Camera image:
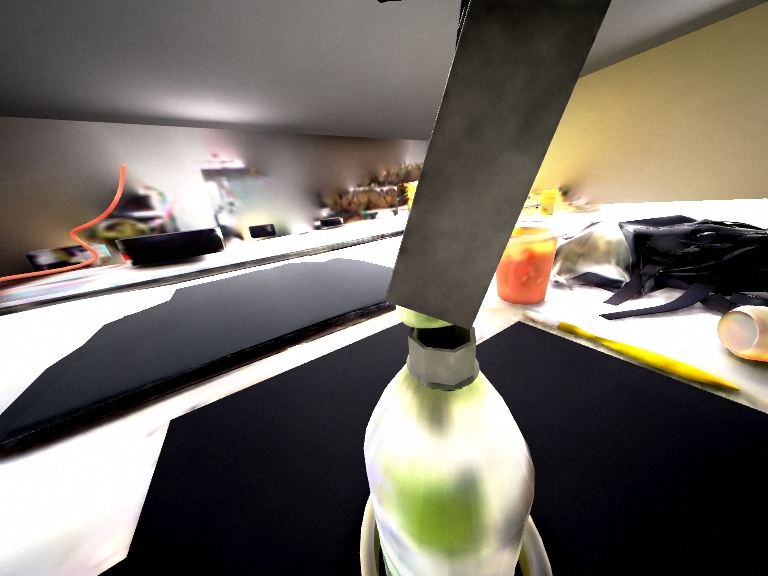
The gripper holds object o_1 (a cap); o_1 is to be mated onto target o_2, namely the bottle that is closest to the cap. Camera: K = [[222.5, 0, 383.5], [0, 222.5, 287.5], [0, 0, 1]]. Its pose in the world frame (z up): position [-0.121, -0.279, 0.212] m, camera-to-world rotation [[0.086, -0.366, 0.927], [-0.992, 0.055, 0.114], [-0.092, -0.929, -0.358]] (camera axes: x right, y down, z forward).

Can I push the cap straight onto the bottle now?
No. Swing the cap's top 10° right and 11° toward the camera, pivoting on its bottom. Shift the cap 2.8 mm toward the camera. Then push it straight on.
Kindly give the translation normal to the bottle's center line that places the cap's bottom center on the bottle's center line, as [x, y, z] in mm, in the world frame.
[-2.9, -0.4, 0.0]
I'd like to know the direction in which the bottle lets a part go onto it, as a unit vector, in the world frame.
[0.00, 0.00, -1.00]
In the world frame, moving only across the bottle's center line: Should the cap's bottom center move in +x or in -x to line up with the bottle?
-x
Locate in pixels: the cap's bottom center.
x=439, y=314
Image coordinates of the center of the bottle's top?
x=442, y=331
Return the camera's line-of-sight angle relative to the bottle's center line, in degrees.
57°
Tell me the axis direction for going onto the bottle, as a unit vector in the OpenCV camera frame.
[0.09, 0.93, 0.36]
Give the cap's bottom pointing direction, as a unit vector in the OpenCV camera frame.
[0.21, 0.97, 0.13]
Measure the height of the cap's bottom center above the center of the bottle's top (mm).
5.2 mm
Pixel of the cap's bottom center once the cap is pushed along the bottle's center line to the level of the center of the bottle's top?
x=439, y=327
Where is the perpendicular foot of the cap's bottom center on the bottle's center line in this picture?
x=442, y=318
